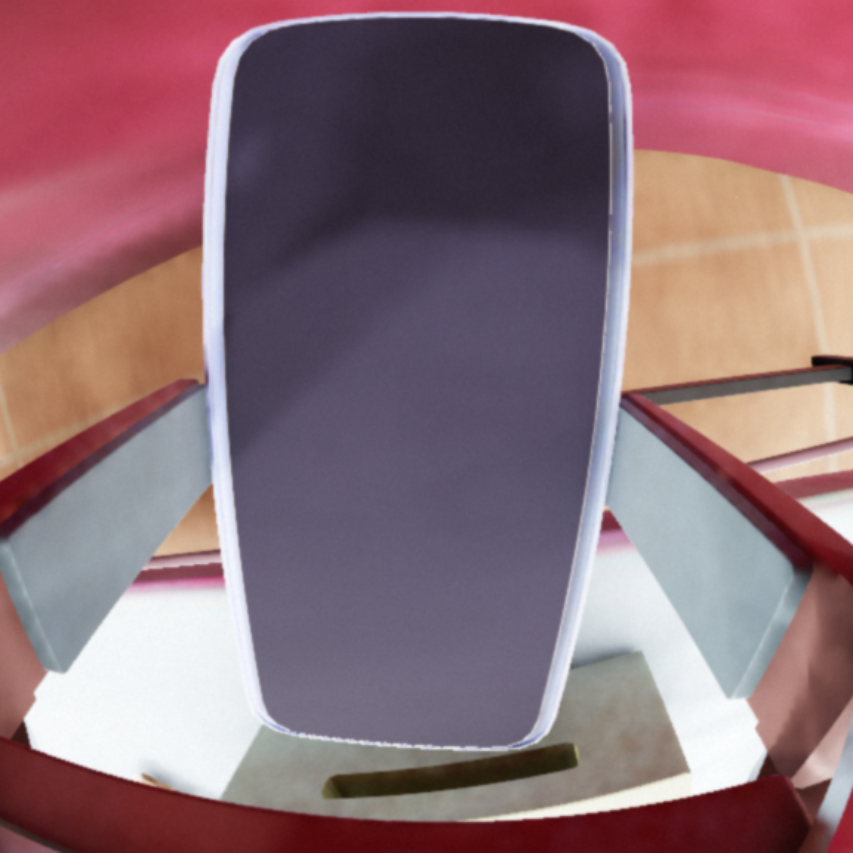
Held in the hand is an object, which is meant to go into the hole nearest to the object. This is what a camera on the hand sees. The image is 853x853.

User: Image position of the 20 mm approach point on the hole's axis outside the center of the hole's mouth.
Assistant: [423, 732]
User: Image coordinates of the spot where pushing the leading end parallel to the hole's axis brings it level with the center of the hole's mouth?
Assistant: [427, 795]
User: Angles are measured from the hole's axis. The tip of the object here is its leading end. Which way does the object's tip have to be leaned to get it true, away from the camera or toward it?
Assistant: Toward
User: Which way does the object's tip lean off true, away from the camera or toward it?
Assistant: Away
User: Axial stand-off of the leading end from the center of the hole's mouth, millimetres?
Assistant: 25.4 mm
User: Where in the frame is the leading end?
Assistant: [398, 737]
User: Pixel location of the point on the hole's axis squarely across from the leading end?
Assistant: [416, 718]
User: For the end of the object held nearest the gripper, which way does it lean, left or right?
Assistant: right
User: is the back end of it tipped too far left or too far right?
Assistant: right
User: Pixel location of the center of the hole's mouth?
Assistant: [443, 777]
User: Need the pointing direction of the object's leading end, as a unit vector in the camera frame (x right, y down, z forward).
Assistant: [-0.03, 0.95, 0.31]
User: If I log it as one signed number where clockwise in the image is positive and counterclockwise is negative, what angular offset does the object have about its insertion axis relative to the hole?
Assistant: -4°
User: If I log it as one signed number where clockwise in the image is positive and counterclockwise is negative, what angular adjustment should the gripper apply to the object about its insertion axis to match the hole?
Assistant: 4°
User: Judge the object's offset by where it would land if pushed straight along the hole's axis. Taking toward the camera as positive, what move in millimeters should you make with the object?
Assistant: -4.6 mm
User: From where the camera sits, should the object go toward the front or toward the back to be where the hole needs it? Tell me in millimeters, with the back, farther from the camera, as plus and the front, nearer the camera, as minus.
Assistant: +4.6 mm
